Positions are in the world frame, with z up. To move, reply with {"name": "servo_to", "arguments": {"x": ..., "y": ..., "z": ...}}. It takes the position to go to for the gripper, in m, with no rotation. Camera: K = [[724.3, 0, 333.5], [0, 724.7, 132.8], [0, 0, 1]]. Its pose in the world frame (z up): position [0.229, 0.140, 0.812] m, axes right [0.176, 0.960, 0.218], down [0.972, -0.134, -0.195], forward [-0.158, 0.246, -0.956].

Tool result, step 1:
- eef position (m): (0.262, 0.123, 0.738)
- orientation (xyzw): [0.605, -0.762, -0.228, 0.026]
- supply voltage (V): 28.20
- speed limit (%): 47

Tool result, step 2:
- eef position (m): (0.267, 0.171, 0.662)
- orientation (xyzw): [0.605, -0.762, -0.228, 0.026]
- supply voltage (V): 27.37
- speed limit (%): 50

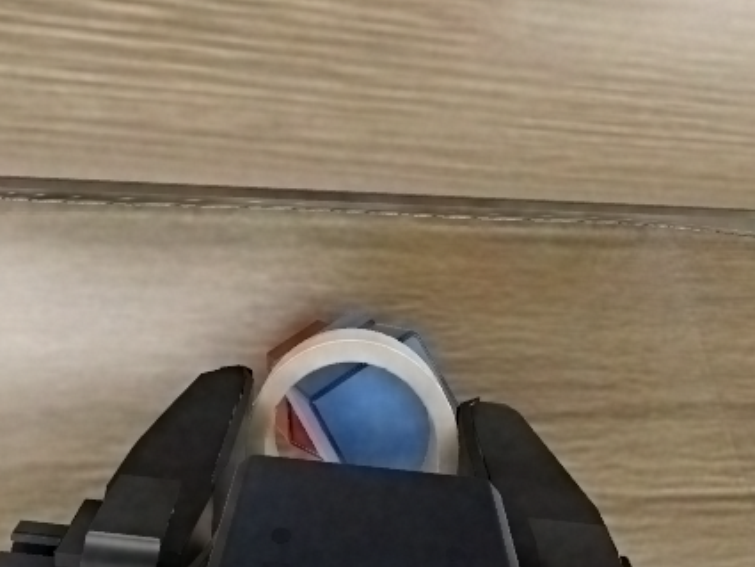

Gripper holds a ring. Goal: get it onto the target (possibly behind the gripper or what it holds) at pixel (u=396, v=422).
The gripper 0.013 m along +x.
{"name": "servo_to", "arguments": {"x": 0.280, "y": 0.171, "z": 0.662}}
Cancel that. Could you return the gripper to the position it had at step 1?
{"name": "servo_to", "arguments": {"x": 0.262, "y": 0.123, "z": 0.738}}
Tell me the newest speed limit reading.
50%
